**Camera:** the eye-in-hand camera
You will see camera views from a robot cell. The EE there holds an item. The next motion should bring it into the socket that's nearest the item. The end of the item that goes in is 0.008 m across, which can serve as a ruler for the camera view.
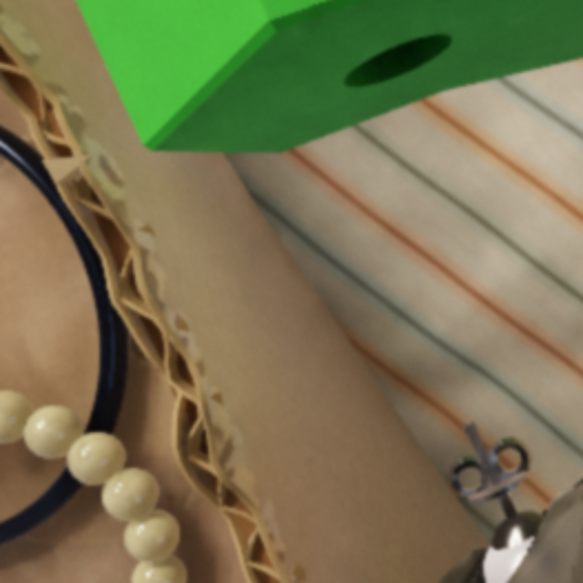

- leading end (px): [467, 421]
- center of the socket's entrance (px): [398, 61]
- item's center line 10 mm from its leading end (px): [524, 540]
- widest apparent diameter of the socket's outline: 117 px
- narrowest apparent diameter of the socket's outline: 28 px
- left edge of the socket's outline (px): [343, 84]
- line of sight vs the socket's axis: 76.6°
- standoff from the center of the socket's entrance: 2.70 cm
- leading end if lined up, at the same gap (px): [540, 381]
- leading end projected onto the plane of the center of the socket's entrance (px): [313, 80]
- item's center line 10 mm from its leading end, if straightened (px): [522, 544]
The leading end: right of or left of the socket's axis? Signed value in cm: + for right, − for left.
-0.63
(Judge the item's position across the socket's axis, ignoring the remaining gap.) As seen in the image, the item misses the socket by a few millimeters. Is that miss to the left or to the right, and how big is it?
To the left, 6.3 mm
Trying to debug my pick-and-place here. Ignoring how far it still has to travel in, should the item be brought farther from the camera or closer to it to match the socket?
Farther
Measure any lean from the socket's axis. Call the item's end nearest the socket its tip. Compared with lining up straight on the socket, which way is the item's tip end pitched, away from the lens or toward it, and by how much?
Toward the lens, 4.1°
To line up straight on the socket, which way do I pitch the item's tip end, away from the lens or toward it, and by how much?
Away from the lens, 4.1°
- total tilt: 4.2°
